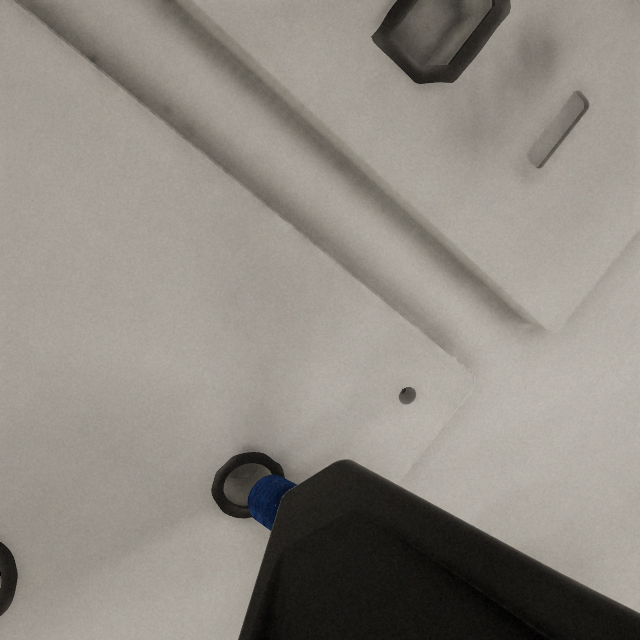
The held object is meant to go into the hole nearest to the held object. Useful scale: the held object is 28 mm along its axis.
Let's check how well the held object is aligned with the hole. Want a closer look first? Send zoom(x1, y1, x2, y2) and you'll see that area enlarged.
zoom(180, 430, 320, 570)
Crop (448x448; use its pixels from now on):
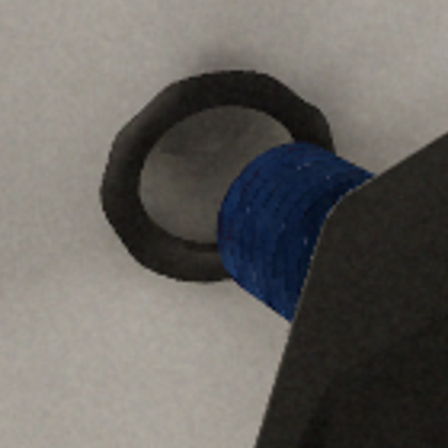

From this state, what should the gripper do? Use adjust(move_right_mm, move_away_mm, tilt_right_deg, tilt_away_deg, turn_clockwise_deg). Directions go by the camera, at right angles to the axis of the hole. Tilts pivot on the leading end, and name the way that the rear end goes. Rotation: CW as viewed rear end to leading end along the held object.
adjust(-2.5, -1.2, -18, 13, 0)
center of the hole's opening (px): (221, 179)
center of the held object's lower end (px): (283, 218)
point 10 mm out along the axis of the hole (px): (253, 288)
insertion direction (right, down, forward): [-0.27, -0.26, 0.93]
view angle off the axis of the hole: 33°
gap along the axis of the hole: 3.7 mm
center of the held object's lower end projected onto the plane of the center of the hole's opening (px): (270, 181)
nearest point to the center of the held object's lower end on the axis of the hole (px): (232, 217)
